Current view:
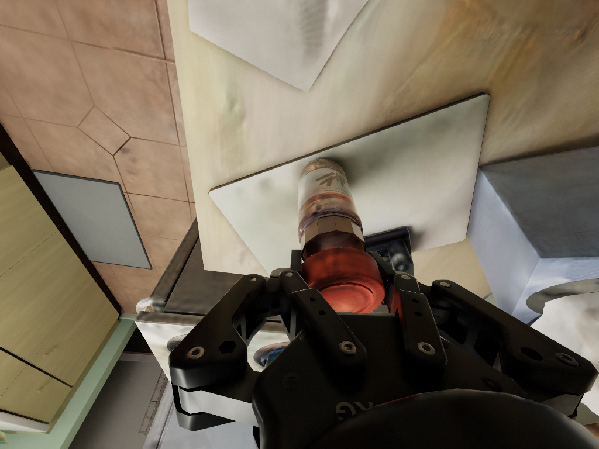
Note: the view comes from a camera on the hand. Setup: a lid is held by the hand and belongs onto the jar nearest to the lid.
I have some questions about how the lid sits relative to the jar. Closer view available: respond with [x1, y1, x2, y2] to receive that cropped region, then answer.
[250, 190, 380, 320]
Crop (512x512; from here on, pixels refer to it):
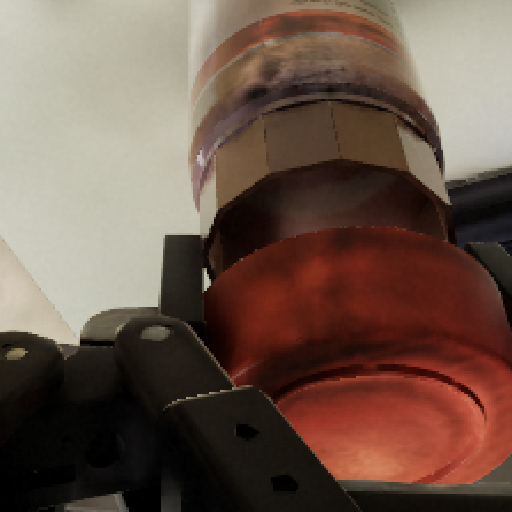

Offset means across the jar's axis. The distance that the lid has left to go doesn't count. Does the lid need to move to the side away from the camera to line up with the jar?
No

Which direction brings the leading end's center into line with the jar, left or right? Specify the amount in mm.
0 mm

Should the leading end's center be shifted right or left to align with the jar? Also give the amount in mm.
0 mm

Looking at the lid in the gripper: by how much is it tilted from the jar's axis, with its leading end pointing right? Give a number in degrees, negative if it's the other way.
-1

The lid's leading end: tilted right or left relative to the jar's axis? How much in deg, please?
left, 1 degree
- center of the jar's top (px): (328, 255)
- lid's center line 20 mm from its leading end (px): (361, 437)
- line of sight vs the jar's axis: 49 degrees

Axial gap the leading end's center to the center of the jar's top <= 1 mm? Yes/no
no
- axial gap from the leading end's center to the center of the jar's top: 17 mm
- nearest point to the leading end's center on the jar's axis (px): (339, 326)
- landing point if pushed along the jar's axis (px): (331, 263)
